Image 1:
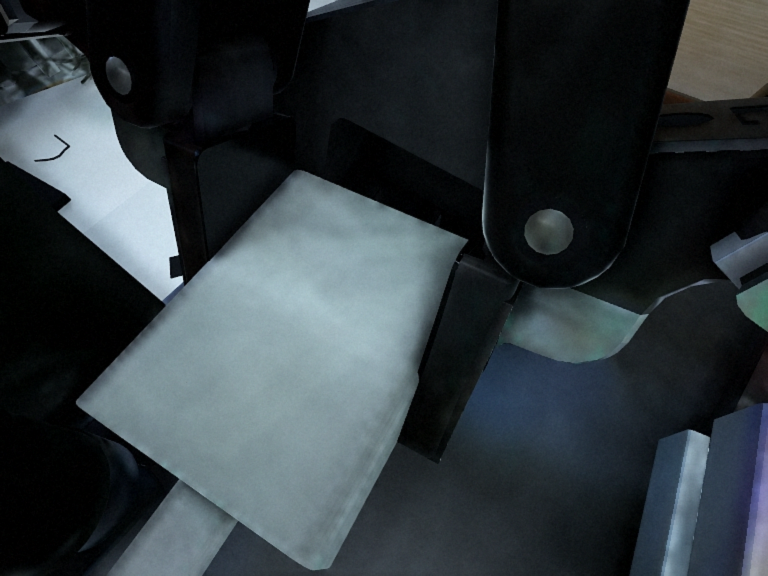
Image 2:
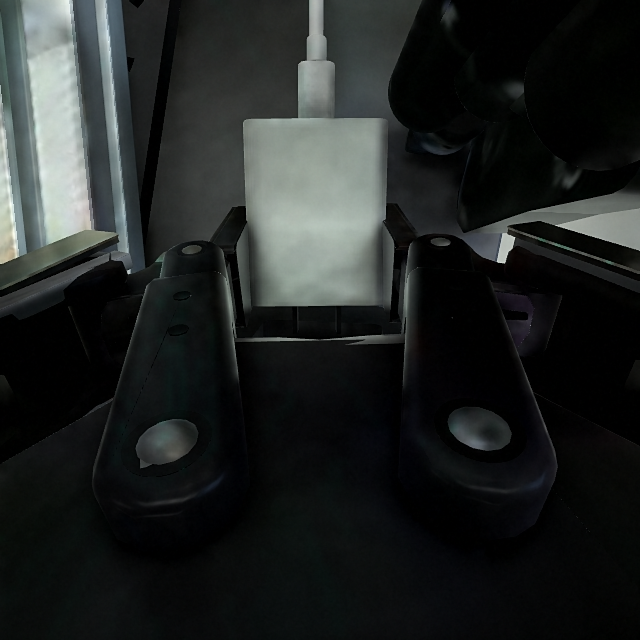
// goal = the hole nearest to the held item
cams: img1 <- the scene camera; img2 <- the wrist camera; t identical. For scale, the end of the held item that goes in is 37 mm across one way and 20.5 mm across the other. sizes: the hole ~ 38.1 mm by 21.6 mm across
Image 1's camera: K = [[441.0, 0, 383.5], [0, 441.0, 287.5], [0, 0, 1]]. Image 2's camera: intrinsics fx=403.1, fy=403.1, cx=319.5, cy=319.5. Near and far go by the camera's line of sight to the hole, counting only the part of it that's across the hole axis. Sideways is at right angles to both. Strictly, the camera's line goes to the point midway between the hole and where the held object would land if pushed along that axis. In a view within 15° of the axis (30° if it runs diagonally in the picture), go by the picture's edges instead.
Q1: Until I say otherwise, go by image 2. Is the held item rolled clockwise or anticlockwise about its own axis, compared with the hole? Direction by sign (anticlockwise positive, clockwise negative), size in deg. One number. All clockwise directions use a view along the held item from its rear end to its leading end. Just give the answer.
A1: 8

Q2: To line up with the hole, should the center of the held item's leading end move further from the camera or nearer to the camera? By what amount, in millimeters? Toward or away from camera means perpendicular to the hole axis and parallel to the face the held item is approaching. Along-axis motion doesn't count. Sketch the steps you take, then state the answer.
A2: Image 2: leading end at (317, 332), hole at (318, 334)
Image 1: leading end at (407, 208), hole at (407, 206)
Let g be the gap along the axis, d the offset away from image 2's camera, and s the offset to the right in image 2
s ≈ -0.3 mm
In image 2 it looks 0.8 mm out along the axis: 0.92 g + 0.4 d = 0.8
In image 1 it looks 0.2 mm across the axis (right is positive): 0.44 d - 0.9 s = 0.2
Solving: g = 0.9 mm, d = -0.2 mm
=> Further, 0.2 mm

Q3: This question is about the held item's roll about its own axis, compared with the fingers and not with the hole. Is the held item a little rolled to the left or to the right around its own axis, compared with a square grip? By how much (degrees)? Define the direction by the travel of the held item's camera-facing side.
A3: Left, 1 degree

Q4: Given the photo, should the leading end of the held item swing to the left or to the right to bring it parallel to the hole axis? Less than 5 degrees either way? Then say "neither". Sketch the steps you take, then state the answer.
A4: Leading end at (317, 332)
50 mm back along its center line: (315, 153)
If it were straight, that would be at (315, 148)
The difference has a component of 0.1 px to the left
At about 3.81 px/mm, that's 0.1 / 3.81 = 0.0 mm
Its rear end leans asin(0.0 / 50) = 0° that way
=> neither

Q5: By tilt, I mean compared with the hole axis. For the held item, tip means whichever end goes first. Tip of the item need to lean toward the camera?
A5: No

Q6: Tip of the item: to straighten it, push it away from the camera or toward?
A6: Away
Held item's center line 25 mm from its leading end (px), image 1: (335, 309)
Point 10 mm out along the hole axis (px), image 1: (382, 234)
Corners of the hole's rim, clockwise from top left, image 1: (332, 111), (522, 211), (474, 289), (320, 201)
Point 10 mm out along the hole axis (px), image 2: (317, 303)
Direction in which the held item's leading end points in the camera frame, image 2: [0.01, 0.99, 0.16]
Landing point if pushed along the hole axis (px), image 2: (317, 335)
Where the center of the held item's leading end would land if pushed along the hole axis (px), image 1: (409, 205)
